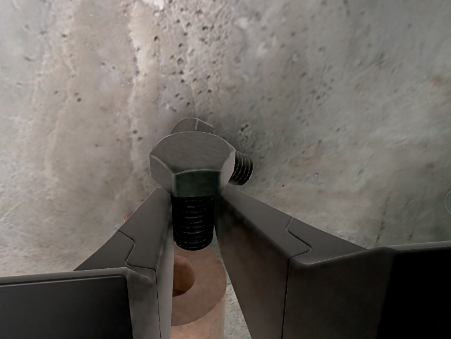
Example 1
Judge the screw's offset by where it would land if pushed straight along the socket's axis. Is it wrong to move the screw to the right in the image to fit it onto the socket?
Yes
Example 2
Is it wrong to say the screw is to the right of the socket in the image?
No
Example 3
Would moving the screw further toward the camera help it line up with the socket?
No
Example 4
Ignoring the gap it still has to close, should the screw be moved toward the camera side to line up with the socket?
No
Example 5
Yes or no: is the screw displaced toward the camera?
Yes
